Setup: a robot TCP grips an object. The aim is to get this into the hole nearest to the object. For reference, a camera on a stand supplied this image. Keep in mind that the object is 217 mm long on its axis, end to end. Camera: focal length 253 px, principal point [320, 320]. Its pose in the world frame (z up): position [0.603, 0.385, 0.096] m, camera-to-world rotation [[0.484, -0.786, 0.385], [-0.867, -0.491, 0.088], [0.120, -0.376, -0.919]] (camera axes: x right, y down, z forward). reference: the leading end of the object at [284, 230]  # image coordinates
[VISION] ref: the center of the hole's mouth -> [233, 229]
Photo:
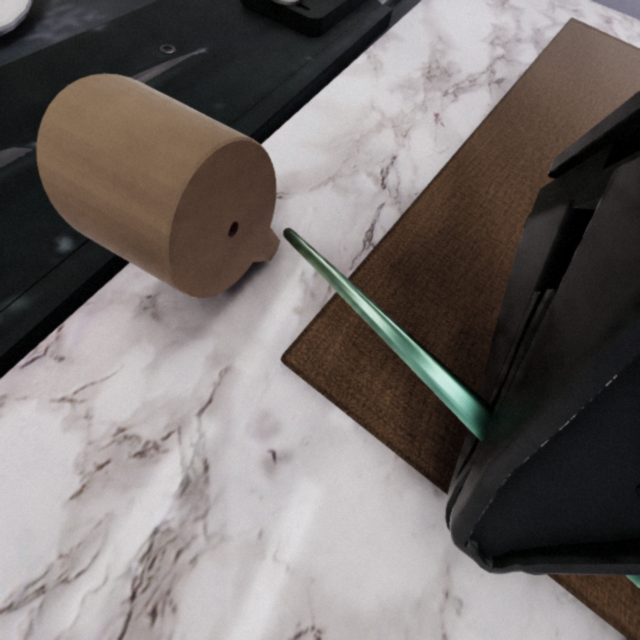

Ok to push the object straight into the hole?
No. Tilt the object's back end 14 deg up in the image and 6 deg away from the camera, pivoting on its leading end. Move the object 0.0066 m down in the image and 0.0031 m away from the camera. Then guide it straight in.

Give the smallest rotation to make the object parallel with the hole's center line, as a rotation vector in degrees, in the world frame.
[-3, 0, 15]

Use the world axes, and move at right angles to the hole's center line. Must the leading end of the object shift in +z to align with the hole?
no

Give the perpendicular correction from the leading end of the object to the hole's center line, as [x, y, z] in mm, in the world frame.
[-3.8, 0.0, -6.3]

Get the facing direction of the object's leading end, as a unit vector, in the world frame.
[0.26, 0.96, 0.05]
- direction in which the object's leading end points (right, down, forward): [-0.70, -0.70, 0.13]
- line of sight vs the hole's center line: 60 deg
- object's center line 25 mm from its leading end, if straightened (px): [366, 274]
